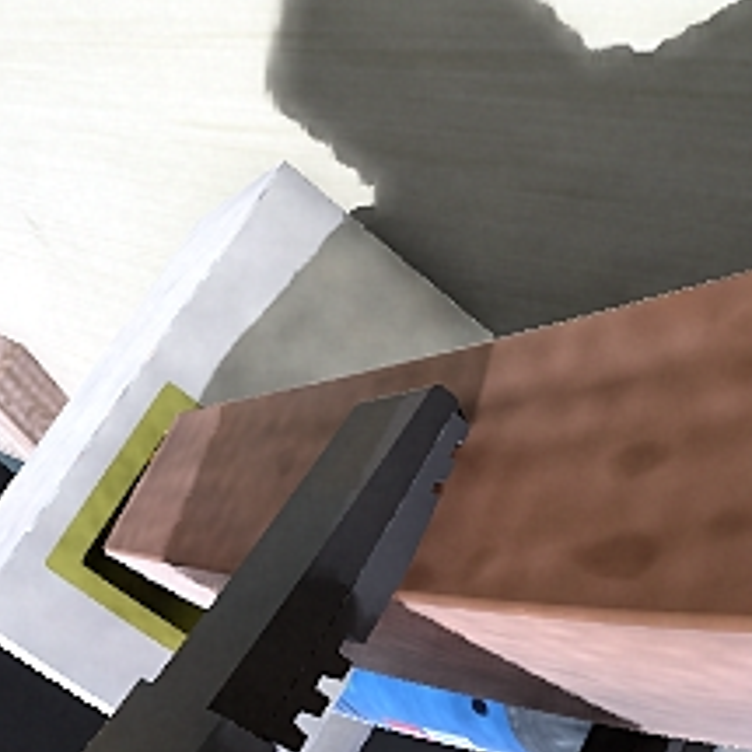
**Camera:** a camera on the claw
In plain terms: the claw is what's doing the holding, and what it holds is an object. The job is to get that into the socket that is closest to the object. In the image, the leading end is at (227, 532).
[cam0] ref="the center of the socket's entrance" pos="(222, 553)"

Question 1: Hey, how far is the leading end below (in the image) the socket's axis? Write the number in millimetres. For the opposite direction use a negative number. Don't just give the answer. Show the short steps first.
Leading end at (227, 532), socket at (222, 553)
Gap along the axis ≈ 3.3 mm
Pushed straight in, it lands at (221, 532)
Its miss has a component of 20.9 px toward the top of the picture
Scale that way ≈ 5.16 px/mm
Offset = 20.9 / 5.16 = 4.1 mm
Final answer: -4.1

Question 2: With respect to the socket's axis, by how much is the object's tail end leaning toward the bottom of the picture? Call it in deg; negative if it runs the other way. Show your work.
Leading end at (227, 532)
50 mm back along its center line: (352, 540)
If it were straight, that would be at (356, 532)
The difference has a component of 8.4 px toward the bottom of the picture
At about 6.67 px/mm, that's 8.4 / 6.67 = 1.3 mm
Its tail end leans asin(1.3 / 50) = 1° that way, so its leading end points toward the top of the picture
Final answer: 1

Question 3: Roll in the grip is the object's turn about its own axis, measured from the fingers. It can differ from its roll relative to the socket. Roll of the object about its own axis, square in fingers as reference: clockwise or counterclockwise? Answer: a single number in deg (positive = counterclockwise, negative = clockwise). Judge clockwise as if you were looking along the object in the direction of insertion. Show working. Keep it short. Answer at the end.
Across its leading end, its midline runs from (191, 601) to (263, 464)
Square in the fingers, that would run from (184, 597) to (269, 468)
So it's rolled about 6° counterclockwise
Final answer: 6

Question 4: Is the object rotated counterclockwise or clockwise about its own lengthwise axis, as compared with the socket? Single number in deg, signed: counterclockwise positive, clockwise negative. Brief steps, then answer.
Across its leading end, its midline runs from (191, 601) to (263, 464)
Matched to the socket, that would run from (185, 598) to (268, 467)
So it's rolled about 5° counterclockwise
Final answer: 5

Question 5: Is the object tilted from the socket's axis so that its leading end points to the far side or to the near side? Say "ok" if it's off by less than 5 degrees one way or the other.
ok

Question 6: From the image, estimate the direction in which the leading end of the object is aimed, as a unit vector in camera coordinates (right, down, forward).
[-0.45, 0.28, 0.85]

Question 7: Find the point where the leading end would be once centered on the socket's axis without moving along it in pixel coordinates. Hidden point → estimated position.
(229, 553)
